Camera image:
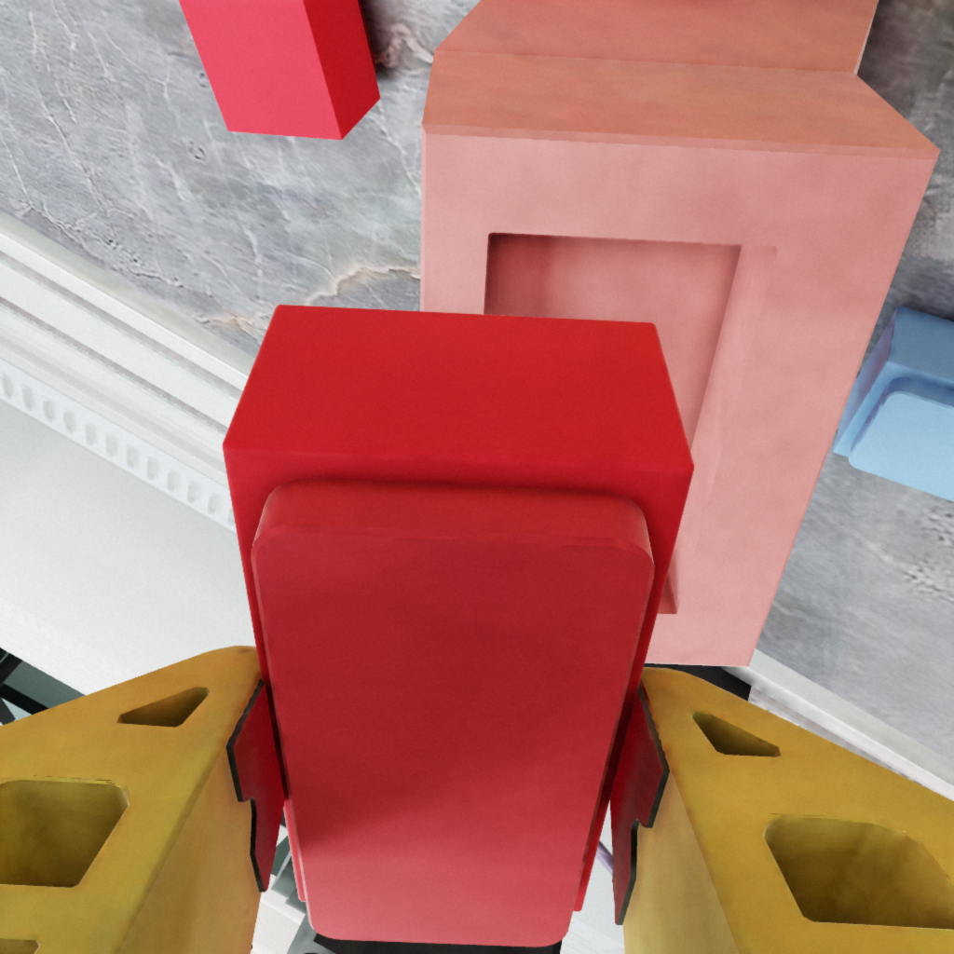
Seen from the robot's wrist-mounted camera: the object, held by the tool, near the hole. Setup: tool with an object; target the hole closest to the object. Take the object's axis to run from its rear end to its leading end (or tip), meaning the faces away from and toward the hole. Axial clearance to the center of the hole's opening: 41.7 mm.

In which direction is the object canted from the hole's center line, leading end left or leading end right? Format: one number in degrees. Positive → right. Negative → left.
+0.4

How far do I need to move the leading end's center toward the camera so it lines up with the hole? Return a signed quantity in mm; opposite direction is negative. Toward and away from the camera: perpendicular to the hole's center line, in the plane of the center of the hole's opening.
-17.1

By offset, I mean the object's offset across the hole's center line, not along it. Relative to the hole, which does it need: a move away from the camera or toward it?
away
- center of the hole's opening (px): [598, 454]
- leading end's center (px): [455, 582]
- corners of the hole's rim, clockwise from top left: [488, 232], [779, 246], [676, 614], [466, 606]
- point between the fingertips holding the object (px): [450, 660]
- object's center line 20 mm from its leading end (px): [447, 747]
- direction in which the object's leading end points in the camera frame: [0.02, -0.63, 0.77]
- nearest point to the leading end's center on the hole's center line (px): [632, 676]
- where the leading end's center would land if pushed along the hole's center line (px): [463, 368]
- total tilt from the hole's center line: 0.4°
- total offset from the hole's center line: 25.3 mm
